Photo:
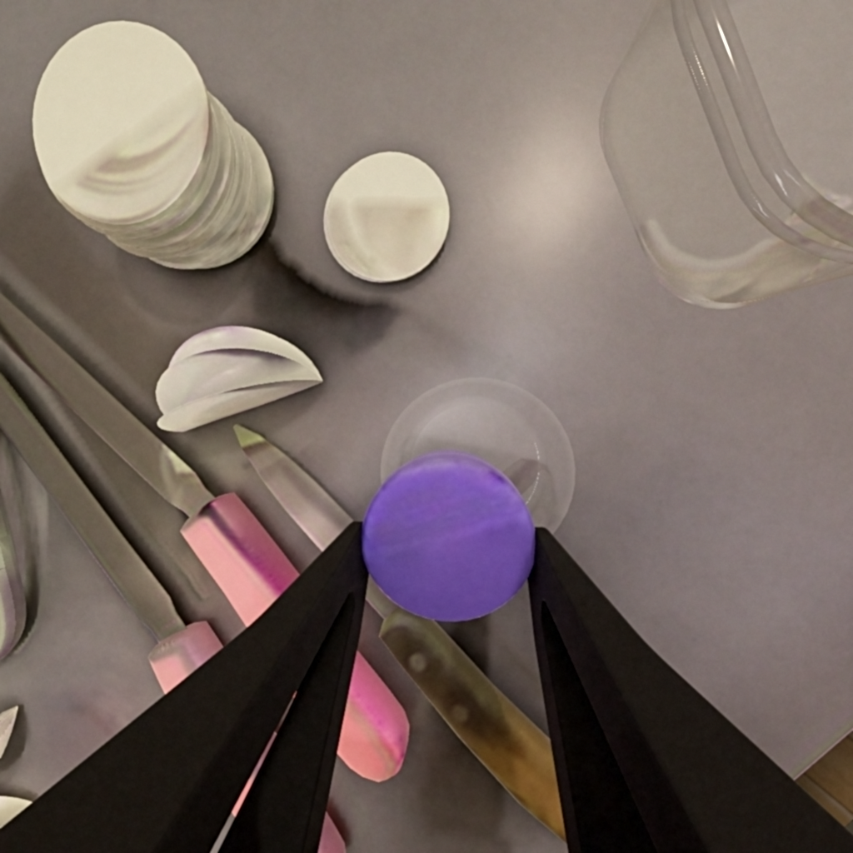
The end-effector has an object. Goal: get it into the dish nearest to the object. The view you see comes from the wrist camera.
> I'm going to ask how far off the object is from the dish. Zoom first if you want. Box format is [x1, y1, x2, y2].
[250, 380, 630, 760]
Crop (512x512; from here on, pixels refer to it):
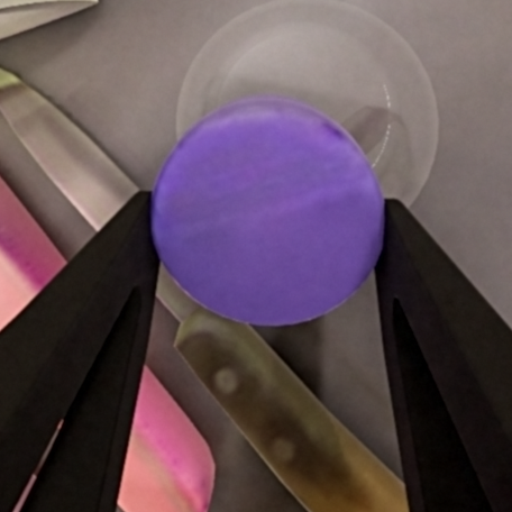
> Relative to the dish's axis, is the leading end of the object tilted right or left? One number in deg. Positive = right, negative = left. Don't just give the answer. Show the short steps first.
Leading end at (267, 180)
10 mm back along its center line: (266, 201)
If it were straight, that would be at (265, 197)
The difference has a component of 0.3 px right
At about 5.33 px/mm, that's 0.3 / 5.33 = 0.1 mm
Its rear end leans asin(0.1 / 10) = 1° that way, so its leading end points left
So: -1
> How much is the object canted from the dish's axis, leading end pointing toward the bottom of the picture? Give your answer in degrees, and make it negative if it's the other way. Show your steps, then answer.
Leading end at (267, 180)
10 mm back along its center line: (266, 201)
If it were straight, that would be at (265, 197)
The difference has a component of 4.2 px toward the bottom of the picture
At about 5.2 px/mm, that's 4.2 / 5.2 = 0.8 mm
Its rear end leans asin(0.8 / 10) = 5° that way, so its leading end points toward the top of the picture
So: -5
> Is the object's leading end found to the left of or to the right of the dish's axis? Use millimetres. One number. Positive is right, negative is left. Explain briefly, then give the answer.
Leading end at (267, 180), dish at (304, 127)
Gap along the axis ≈ 10.9 mm
Pushed straight in, it lands at (268, 165)
Its miss has a component of 35.4 px left
Scale that way ≈ 4.32 px/mm
Offset = 35.4 / 4.32 = 8.2 mm
So: -8.2
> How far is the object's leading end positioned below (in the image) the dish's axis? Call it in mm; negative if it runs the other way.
9.1
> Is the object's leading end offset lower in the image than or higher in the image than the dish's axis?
Lower
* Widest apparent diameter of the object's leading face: 179 px
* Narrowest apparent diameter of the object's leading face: 166 px
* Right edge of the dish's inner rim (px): (431, 129)
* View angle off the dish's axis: 12°
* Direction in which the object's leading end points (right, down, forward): [0.08, -0.15, 0.99]
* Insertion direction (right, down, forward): [0.09, -0.06, 0.99]
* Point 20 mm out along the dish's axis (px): (310, 149)
